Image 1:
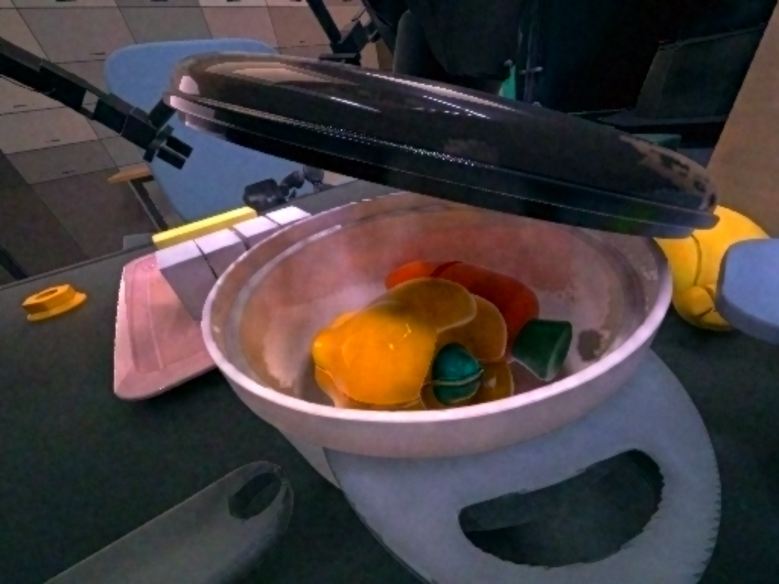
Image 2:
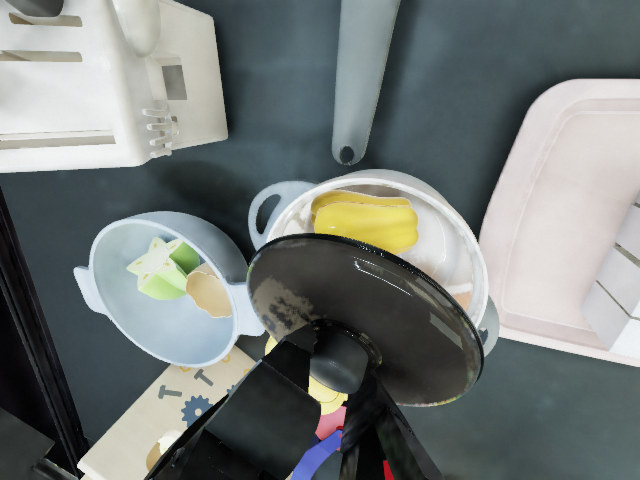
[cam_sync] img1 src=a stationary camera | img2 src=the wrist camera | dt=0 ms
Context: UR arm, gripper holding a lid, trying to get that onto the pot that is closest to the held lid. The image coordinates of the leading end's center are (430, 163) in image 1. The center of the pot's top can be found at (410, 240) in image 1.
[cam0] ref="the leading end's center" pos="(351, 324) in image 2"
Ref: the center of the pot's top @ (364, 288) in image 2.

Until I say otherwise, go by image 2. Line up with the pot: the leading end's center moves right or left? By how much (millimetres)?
right, 0.7 mm

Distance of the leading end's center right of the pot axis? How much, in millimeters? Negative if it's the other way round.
-0.7

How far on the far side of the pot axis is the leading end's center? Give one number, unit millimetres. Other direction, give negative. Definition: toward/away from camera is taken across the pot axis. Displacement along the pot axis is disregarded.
8.6

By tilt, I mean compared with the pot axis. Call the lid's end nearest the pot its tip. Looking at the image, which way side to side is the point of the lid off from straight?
Right

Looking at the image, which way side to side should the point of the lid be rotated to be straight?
Left

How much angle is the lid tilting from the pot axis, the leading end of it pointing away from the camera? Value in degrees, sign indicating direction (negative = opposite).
-19.6
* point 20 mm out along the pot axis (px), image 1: (401, 169)
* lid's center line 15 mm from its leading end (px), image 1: (446, 97)
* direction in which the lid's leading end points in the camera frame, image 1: [-0.20, 0.86, 0.48]
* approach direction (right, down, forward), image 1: [0.15, 0.82, 0.54]
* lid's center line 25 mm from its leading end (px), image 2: (330, 371)
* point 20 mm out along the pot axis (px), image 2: (357, 311)
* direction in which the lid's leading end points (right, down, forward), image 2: [0.43, -0.62, 0.65]
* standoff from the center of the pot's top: 19.8 mm
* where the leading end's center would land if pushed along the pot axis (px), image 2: (358, 301)
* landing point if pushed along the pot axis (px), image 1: (434, 231)
